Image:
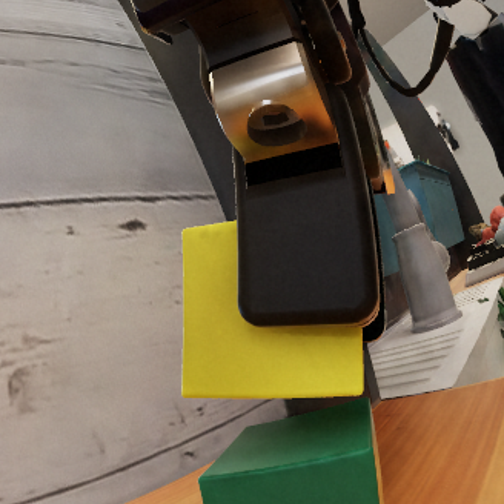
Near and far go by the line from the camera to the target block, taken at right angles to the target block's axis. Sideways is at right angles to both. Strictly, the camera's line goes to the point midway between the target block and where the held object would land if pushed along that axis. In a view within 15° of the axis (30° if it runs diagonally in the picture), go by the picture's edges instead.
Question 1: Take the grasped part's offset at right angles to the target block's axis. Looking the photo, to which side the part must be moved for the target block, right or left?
Right
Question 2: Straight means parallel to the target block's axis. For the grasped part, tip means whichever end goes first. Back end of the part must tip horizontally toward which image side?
Left
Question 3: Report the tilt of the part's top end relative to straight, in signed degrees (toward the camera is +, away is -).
-10°
